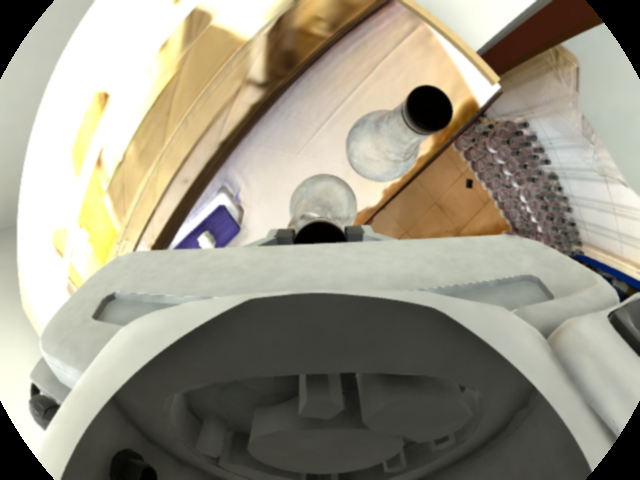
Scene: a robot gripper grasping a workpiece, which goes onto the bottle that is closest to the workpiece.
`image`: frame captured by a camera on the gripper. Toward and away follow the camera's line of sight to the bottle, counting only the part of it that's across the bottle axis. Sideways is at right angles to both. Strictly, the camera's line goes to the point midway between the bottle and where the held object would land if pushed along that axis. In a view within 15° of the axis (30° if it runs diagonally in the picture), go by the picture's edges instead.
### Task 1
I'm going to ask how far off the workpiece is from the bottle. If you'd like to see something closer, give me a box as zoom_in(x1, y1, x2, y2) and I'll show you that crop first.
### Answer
zoom_in(250, 180, 370, 300)
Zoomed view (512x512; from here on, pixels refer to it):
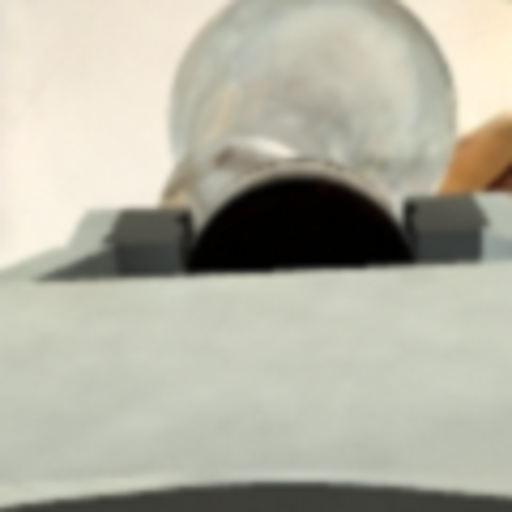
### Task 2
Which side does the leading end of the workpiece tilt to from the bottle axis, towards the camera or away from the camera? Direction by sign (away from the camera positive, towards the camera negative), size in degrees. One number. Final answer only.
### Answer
2
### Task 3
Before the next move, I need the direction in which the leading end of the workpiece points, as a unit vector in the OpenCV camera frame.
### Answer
[-0.01, -0.24, 0.97]
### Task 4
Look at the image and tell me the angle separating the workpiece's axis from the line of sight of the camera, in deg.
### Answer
14°
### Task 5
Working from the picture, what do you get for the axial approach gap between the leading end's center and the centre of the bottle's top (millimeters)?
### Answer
5 mm
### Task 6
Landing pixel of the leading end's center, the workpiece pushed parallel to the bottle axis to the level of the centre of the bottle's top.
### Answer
x=303, y=254
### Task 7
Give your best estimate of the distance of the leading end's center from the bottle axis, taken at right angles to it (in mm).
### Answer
10 mm
